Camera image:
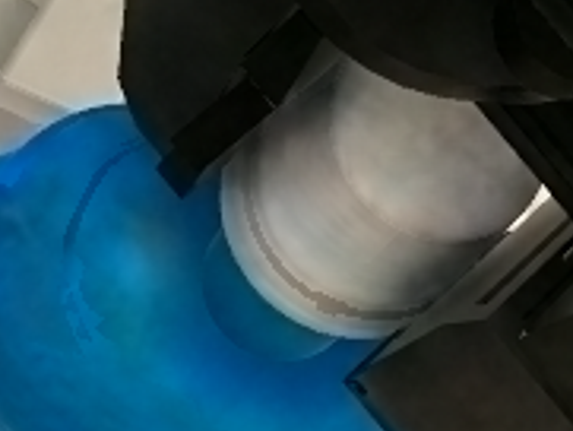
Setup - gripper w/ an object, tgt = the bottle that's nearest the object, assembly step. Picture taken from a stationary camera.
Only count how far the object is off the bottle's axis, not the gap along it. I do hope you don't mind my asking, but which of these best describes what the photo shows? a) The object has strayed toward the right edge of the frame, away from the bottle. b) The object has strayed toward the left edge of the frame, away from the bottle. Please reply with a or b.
a
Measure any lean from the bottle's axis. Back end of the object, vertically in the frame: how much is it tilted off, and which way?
3°, down
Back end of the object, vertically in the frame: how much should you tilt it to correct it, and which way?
3°, up
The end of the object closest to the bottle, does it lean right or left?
It leans right.
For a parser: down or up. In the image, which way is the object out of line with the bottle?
up
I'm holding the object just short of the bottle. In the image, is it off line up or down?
up
